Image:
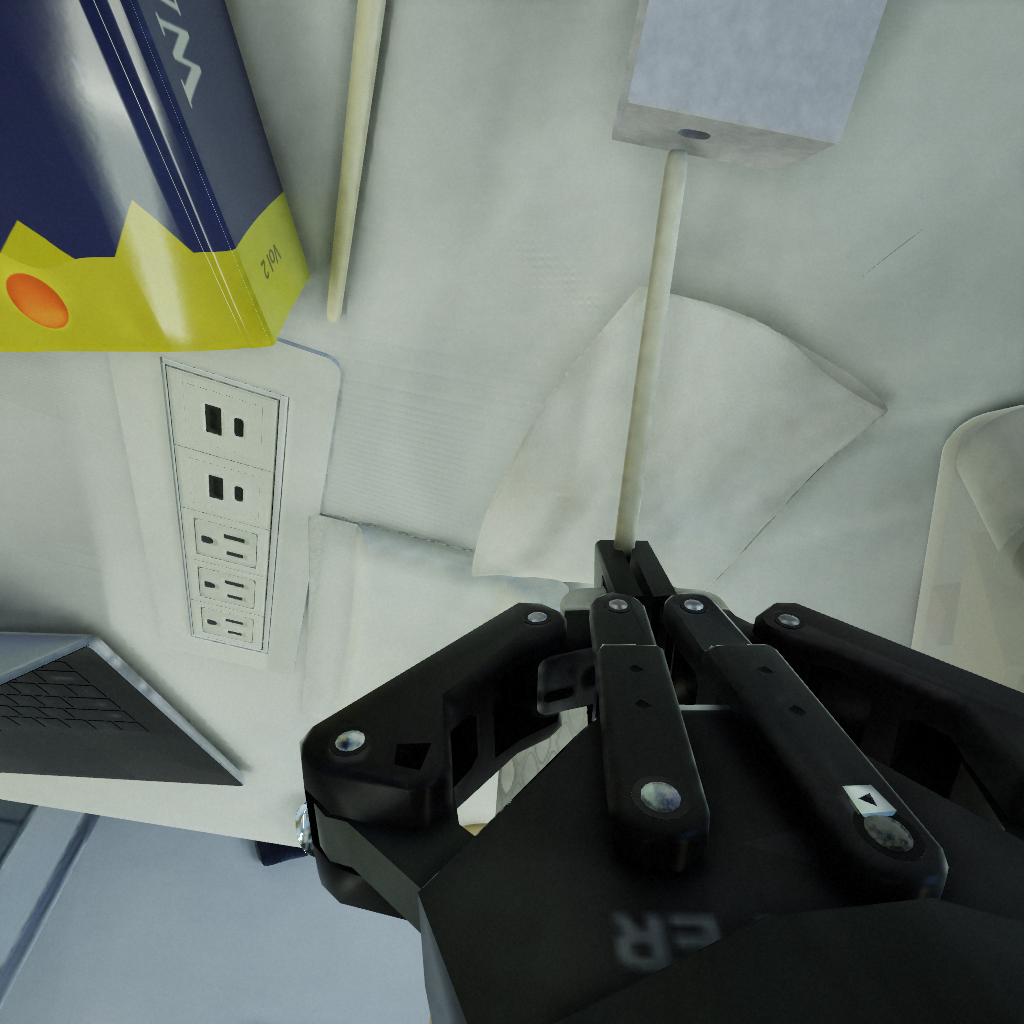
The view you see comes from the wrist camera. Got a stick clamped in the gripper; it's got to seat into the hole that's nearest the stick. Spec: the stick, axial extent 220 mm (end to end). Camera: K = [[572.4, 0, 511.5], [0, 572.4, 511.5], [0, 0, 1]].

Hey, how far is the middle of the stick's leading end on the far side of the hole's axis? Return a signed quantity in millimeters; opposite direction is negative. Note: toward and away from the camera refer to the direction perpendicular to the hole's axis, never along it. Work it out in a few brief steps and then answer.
Leading end at (678, 149), hole at (694, 134)
Gap along the axis ≈ 1.7 mm
Pushed straight in, it lands at (680, 139)
Its miss has a component of 6.9 px away from the camera
Scale that way ≈ 1.53 px/mm
Offset = 6.9 / 1.53 = 4.5 mm
Answer: 4.5
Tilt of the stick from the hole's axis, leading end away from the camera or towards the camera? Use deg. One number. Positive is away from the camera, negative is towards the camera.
-14
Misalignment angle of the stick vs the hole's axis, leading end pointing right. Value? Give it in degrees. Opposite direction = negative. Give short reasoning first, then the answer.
Leading end at (678, 149)
50 mm back along its center line: (644, 397)
If it were straight, that would be at (614, 407)
The difference has a component of 28.0 px right
At about 4.4 px/mm, that's 28.0 / 4.4 = 6.4 mm
Its rear end leans asin(6.4 / 50) = 7° that way, so its leading end points left
Answer: -7
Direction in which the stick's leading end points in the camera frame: [0.00, -0.83, -0.56]
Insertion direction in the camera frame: [0.18, -0.91, -0.37]
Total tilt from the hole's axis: 16°
